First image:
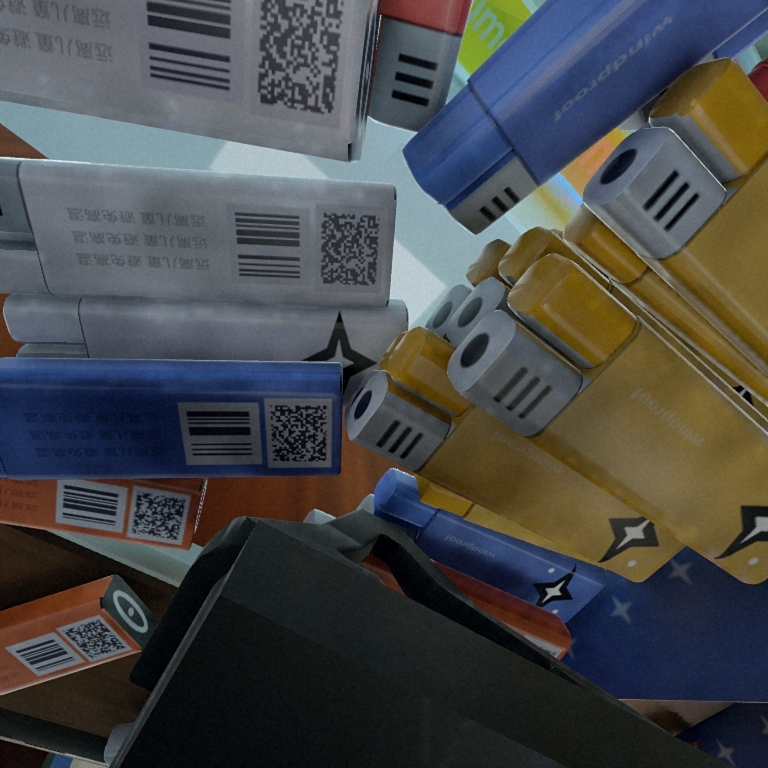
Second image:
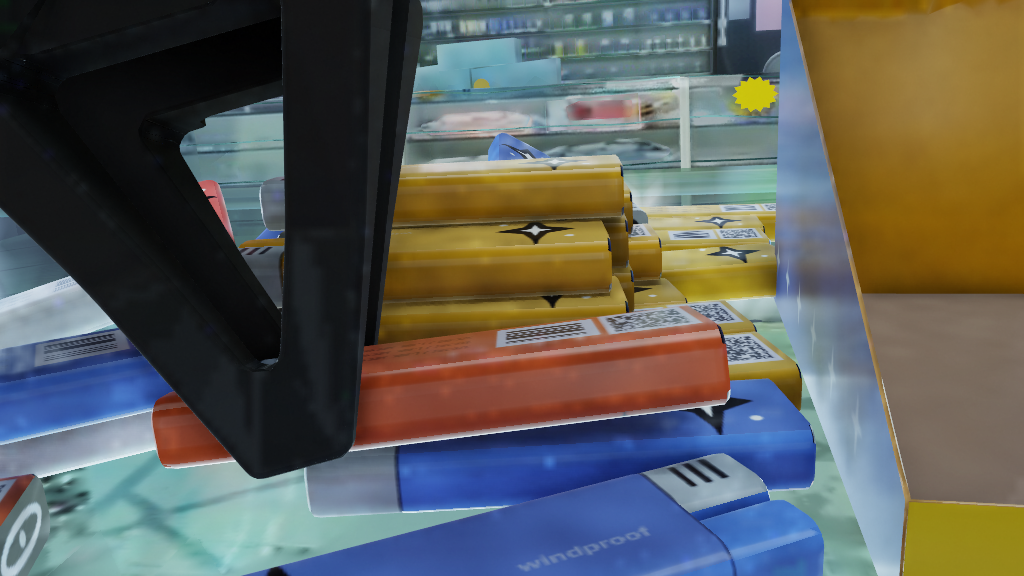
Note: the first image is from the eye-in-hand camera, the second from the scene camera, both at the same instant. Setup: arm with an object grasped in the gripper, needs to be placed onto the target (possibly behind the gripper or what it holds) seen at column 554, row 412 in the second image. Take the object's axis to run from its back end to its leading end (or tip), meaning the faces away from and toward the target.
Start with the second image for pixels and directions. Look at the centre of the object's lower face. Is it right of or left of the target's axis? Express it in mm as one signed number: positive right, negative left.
-17.2
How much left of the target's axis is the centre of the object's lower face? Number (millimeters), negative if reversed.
17.2
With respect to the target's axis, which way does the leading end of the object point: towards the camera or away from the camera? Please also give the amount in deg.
towards, 9°
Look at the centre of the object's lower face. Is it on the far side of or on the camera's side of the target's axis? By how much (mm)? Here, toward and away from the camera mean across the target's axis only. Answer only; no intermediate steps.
camera's side, 12.9 mm
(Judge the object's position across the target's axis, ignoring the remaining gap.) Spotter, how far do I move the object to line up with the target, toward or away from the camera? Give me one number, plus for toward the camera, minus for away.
-12.9 mm
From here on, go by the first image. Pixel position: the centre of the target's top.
[489, 566]
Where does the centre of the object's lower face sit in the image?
[421, 593]
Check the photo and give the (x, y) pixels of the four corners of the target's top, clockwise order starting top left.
[394, 488], [612, 582], [563, 627], [349, 548]
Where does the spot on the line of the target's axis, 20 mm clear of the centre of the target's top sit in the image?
[513, 628]
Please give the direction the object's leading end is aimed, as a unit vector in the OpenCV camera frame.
[-0.12, -0.29, 0.95]
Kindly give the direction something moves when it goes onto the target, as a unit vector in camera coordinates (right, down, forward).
[-0.10, -0.45, 0.89]
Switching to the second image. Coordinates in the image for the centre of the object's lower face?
[449, 421]
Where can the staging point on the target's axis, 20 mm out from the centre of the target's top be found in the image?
[549, 301]
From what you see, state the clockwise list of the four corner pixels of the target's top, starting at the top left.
[329, 399], [770, 374], [818, 427], [299, 457]
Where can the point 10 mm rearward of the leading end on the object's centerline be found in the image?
[440, 358]
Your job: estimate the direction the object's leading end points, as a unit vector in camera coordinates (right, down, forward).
[0.13, 0.99, 0.11]
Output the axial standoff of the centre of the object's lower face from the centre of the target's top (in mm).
5.3 mm
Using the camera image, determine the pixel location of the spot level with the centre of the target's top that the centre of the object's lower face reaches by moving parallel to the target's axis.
[452, 452]
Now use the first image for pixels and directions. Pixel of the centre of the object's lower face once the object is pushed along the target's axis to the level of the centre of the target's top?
[418, 578]
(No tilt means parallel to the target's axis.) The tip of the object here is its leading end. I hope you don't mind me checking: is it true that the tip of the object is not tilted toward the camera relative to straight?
Yes
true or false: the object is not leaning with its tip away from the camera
false
